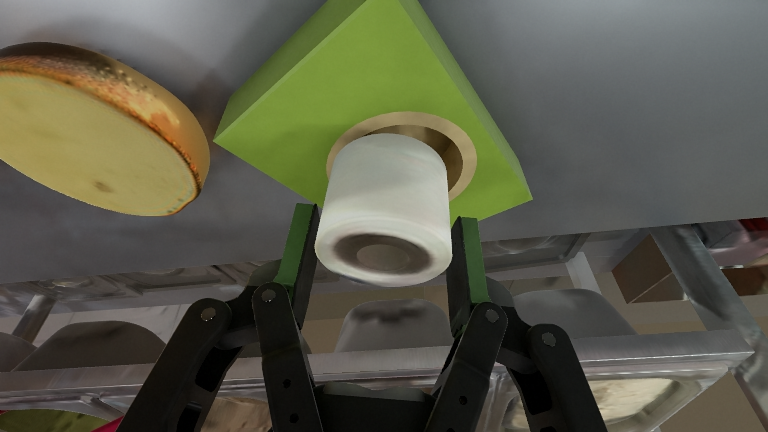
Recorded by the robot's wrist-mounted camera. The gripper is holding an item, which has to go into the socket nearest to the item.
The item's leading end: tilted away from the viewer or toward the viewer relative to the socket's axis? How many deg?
Away, 2 degrees
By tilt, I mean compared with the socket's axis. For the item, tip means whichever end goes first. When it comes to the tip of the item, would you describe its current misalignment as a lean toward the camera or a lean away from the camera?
Away
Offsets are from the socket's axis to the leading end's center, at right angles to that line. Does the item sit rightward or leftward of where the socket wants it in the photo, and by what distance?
Leftward, 6.4 mm
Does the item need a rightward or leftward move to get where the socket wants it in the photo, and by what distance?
Rightward, 6.4 mm
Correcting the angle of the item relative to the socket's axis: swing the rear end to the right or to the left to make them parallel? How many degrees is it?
Right, 5 degrees
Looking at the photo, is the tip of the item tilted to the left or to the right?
To the right.
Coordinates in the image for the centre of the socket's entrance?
[401, 173]
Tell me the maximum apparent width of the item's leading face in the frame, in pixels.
114 px
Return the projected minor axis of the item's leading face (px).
80 px
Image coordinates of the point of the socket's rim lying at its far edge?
[402, 209]
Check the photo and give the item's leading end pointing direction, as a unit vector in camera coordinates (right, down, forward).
[0.07, -0.80, 0.60]
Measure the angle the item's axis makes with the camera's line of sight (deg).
47 degrees
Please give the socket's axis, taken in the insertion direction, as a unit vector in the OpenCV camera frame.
[-0.03, -0.82, 0.58]
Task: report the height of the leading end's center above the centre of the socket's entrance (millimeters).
3.2 mm
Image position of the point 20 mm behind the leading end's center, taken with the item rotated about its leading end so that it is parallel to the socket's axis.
[390, 209]
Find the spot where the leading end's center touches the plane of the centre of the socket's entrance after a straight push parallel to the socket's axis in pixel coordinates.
[388, 172]
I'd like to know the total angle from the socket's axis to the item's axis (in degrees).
6 degrees
